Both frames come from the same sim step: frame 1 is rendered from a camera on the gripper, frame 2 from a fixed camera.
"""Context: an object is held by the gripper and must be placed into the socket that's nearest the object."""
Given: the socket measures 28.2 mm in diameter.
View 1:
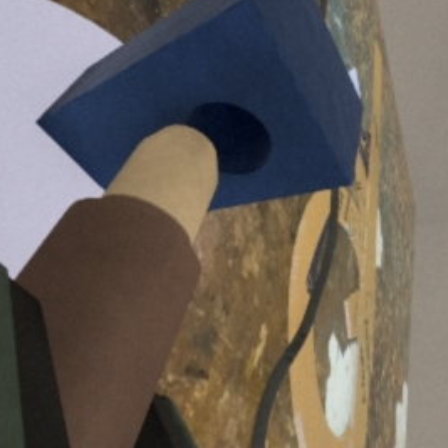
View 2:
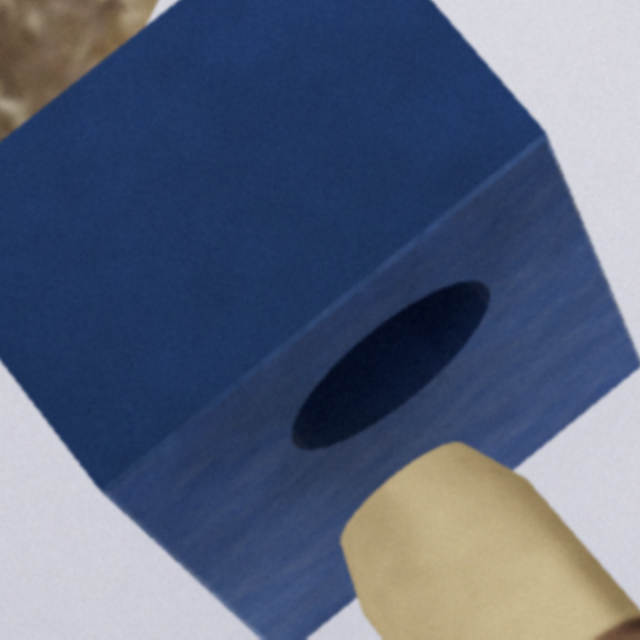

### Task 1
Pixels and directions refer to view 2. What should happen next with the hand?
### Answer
Shift the object 8.2 mm to the right and 4.0 mm nearer to the camera. Then guide it straight in.
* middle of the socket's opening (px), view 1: [225, 141]
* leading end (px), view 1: [188, 147]
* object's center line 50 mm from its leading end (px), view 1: [100, 305]
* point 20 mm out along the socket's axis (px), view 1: [203, 188]
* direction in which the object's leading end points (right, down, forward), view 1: [0.35, -0.73, 0.59]
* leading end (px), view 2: [398, 488]
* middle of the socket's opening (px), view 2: [391, 366]
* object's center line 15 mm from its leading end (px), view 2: [479, 589]
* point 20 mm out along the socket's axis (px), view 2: [499, 498]
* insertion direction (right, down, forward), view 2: [-0.60, -0.71, 0.36]
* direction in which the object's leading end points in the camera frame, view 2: [-0.61, -0.71, 0.35]
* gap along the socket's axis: 10.5 mm
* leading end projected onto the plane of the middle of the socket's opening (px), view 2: [342, 419]
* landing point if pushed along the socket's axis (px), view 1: [200, 125]

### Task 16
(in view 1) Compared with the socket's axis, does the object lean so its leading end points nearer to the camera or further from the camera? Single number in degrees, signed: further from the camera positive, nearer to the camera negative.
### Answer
-1

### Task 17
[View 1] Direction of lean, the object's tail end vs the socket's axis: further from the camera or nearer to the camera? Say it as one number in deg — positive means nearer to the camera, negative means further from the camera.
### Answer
-1
